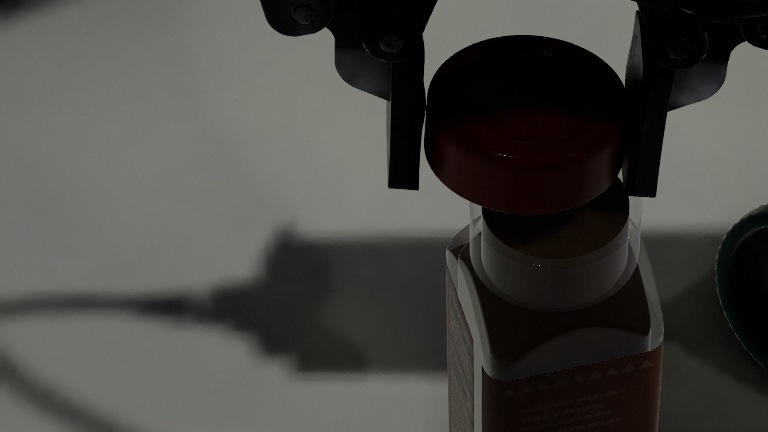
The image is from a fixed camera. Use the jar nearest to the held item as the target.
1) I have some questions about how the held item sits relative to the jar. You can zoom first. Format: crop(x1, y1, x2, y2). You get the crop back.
crop(290, 10, 690, 410)
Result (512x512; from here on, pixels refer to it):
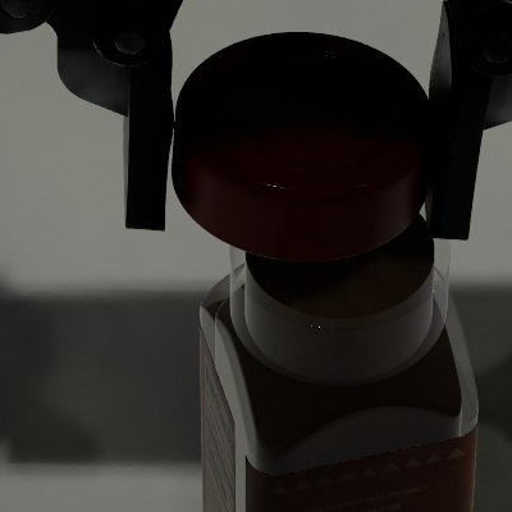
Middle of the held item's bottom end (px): [299, 175]
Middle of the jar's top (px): [340, 247]
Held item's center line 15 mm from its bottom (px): [305, 109]
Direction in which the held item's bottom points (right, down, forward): [-0.03, 0.73, 0.68]
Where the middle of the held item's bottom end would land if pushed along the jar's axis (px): [299, 218]
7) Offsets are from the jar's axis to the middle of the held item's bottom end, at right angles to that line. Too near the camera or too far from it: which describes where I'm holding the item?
Too far from it.
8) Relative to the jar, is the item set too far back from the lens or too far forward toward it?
Too far back from the lens, 6.9 mm.
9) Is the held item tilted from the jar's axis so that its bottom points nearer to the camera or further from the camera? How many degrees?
Nearer, 4 deg
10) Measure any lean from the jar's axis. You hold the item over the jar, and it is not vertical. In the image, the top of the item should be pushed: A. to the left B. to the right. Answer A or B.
A
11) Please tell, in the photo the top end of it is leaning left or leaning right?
right
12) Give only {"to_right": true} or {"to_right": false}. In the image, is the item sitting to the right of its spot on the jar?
{"to_right": false}
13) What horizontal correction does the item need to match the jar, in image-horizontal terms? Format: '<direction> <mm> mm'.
right 7.1 mm
